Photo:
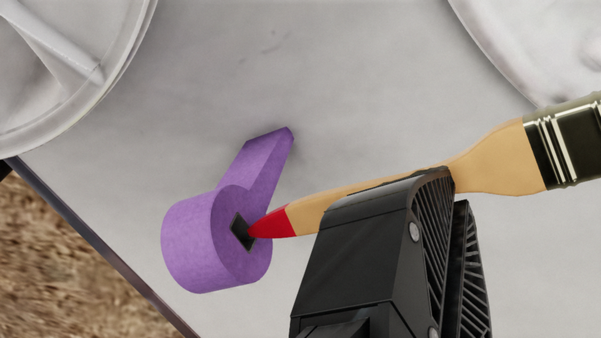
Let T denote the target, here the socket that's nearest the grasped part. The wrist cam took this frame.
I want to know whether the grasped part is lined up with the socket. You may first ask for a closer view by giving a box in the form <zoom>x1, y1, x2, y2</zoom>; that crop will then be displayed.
<zoom>190, 170, 340, 320</zoom>
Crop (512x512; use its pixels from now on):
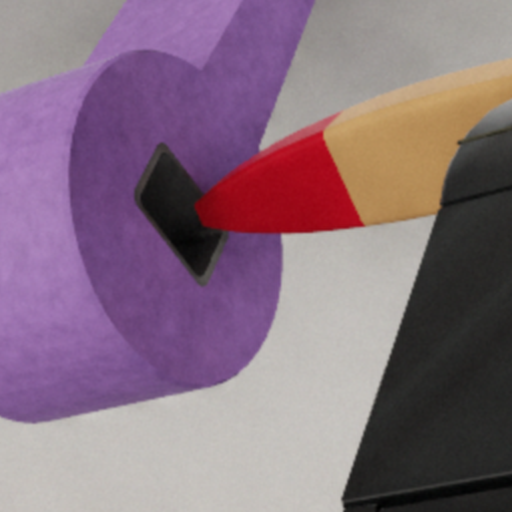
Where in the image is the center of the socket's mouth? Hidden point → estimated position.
(182, 214)
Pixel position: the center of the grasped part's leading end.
(206, 208)
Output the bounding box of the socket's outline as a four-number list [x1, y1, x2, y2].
[137, 147, 224, 281]
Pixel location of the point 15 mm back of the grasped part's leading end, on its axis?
(317, 178)
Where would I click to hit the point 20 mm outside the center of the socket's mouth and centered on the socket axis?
(333, 173)
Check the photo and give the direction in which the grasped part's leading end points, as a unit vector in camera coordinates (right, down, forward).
[-0.83, 0.27, 0.49]
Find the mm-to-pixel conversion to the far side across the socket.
5.6
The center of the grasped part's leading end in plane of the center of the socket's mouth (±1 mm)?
Yes
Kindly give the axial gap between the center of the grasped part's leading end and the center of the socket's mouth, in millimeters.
0
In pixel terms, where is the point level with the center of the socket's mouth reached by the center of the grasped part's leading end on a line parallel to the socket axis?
(204, 209)
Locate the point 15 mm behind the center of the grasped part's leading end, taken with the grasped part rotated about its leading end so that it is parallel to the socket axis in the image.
(317, 178)
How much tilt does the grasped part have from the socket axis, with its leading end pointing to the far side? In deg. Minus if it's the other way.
0
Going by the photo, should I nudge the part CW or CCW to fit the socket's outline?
Nudge it 17° CCW.
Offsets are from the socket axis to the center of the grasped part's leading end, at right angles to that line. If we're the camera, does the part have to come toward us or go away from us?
toward us
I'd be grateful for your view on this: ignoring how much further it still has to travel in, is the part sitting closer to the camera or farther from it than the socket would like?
farther
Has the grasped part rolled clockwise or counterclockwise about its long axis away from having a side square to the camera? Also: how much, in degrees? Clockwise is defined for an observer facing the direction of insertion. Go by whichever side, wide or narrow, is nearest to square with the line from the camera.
18 deg counterclockwise
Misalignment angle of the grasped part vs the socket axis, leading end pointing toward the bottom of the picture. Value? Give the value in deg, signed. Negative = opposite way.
0
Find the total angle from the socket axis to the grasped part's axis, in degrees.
0
